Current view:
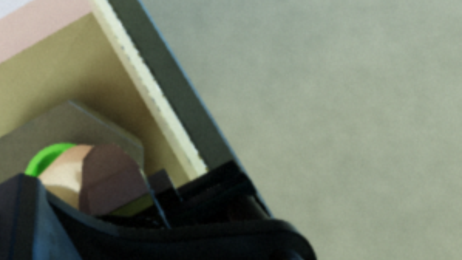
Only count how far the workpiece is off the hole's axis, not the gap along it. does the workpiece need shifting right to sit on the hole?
no
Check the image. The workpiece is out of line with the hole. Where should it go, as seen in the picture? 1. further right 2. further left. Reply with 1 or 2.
2
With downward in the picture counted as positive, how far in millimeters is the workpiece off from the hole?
-5.5 mm
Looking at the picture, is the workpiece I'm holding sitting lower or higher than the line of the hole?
higher
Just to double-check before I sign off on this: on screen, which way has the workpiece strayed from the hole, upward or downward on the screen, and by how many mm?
Upward, 5.5 mm
